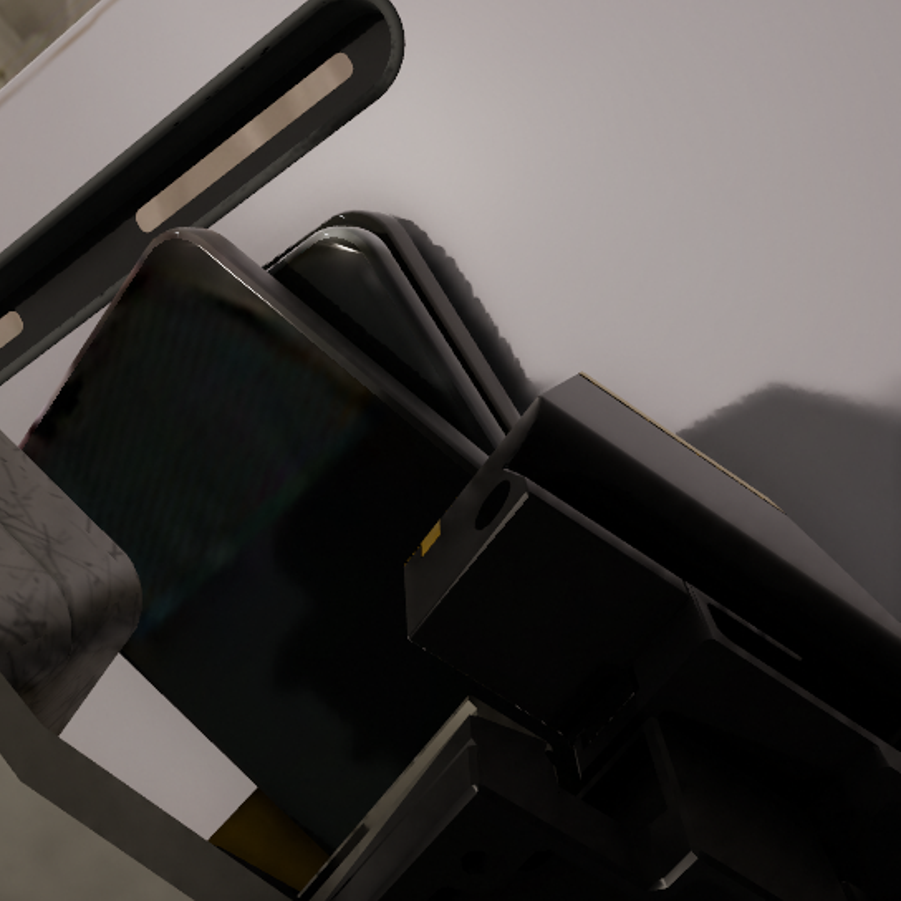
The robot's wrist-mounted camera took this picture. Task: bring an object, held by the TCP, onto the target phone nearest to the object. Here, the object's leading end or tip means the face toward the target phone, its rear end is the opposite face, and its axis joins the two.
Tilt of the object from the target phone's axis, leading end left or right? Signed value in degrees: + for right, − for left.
-1
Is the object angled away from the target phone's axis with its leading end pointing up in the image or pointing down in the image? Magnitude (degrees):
0°
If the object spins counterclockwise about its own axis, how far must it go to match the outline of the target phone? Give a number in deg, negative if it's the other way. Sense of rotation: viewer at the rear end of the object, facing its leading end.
-19
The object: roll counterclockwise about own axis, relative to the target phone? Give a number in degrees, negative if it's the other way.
19
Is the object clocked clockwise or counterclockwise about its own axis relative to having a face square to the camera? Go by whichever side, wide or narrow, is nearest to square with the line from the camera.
Counterclockwise
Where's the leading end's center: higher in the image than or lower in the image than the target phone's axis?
Higher
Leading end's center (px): [408, 644]
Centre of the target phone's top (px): [413, 667]
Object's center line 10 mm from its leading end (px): [389, 663]
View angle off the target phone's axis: 28°
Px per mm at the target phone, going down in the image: 5.4
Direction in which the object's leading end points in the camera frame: [0.35, -0.10, 0.93]
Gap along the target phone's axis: 3.3 mm
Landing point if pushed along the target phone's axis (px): [415, 638]
